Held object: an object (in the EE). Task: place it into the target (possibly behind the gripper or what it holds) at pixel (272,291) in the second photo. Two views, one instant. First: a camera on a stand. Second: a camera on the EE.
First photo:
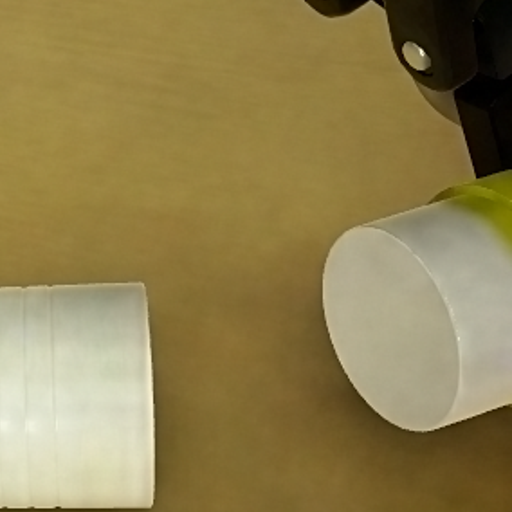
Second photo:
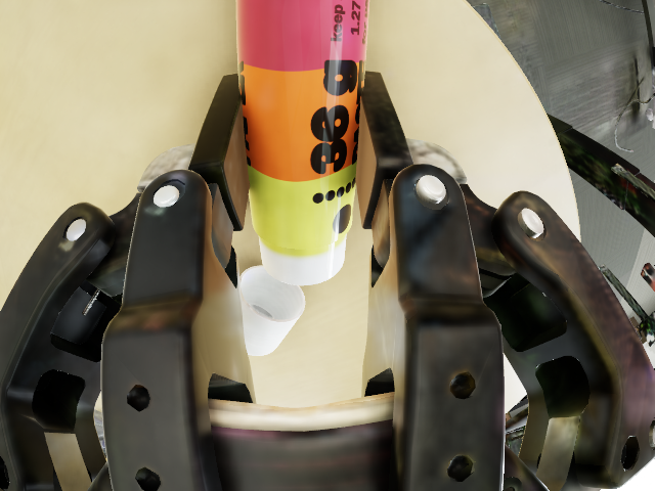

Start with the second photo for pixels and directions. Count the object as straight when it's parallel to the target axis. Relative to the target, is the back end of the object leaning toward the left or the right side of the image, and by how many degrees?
Toward the left side, 24.5 degrees

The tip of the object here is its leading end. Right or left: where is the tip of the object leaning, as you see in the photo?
right

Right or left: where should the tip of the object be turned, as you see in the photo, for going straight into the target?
left

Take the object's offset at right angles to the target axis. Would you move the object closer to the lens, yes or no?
No

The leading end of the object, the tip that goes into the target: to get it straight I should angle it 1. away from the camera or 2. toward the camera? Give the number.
2

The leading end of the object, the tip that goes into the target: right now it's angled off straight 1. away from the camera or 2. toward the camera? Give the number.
1

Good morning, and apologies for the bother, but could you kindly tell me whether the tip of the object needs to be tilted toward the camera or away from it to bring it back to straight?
Toward
